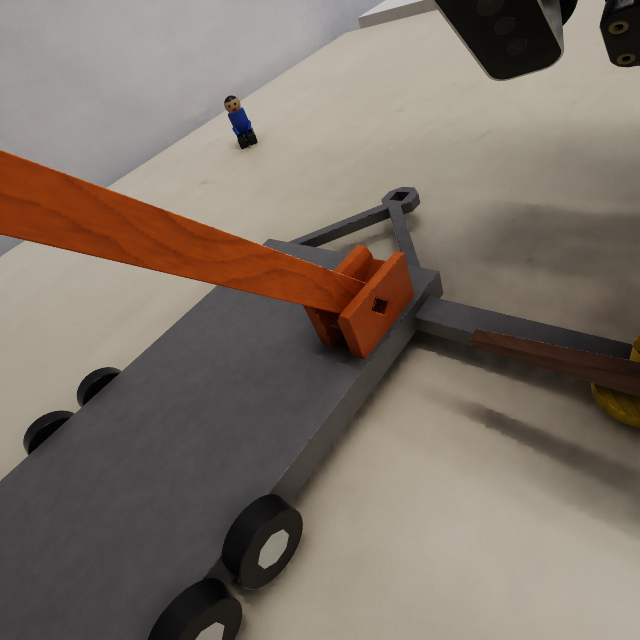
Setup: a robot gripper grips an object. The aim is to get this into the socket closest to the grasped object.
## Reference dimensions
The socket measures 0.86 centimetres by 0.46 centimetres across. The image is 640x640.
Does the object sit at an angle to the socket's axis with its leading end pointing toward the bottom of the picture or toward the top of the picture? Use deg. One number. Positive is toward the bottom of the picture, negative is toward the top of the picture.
2
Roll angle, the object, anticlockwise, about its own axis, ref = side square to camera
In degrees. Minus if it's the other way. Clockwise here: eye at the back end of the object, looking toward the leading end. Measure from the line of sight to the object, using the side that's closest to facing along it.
-27
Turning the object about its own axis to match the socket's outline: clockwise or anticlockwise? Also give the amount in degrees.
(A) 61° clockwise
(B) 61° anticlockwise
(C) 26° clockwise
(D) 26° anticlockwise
D
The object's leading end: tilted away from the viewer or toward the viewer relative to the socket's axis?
away
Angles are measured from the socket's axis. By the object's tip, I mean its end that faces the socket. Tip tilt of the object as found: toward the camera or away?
As found, the tip is tilted 7° away from the camera.
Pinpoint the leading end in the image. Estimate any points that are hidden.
(474, 338)
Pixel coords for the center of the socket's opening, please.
(381, 306)
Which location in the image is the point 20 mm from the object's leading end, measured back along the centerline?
(550, 357)
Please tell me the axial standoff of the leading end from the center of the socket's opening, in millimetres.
32
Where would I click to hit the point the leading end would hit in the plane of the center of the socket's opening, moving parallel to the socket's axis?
(380, 311)
